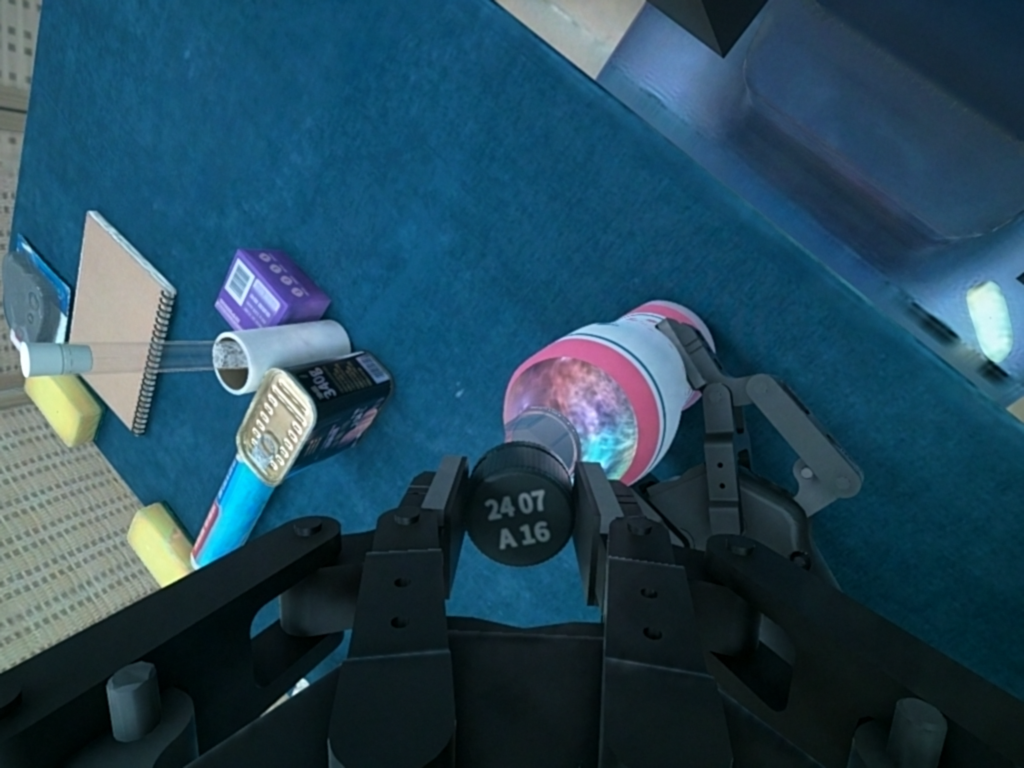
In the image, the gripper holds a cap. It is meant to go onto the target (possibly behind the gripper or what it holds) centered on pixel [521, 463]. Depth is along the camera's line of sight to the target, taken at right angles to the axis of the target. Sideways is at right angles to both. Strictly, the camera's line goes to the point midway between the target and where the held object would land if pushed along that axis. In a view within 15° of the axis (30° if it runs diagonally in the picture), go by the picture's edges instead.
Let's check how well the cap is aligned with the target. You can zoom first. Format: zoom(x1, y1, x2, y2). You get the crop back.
zoom(450, 400, 660, 610)
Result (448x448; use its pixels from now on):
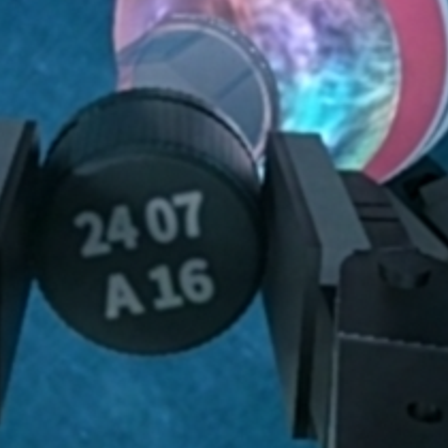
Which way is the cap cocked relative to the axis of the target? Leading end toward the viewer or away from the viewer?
Away
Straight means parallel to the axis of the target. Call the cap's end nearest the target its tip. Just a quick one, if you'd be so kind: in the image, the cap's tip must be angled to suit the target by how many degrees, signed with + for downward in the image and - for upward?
+18°
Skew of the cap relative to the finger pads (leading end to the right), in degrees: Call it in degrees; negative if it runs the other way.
0
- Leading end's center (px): (149, 190)
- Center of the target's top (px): (152, 134)
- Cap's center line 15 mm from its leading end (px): (148, 242)
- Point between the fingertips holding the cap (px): (150, 212)
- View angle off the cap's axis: 26 degrees
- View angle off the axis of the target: 34 degrees
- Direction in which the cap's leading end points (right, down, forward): [0.02, -0.25, 0.97]
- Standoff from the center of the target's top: 7 mm
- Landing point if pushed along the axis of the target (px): (171, 170)
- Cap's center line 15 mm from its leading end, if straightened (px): (97, 235)
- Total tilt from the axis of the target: 26 degrees
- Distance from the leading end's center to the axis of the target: 6 mm
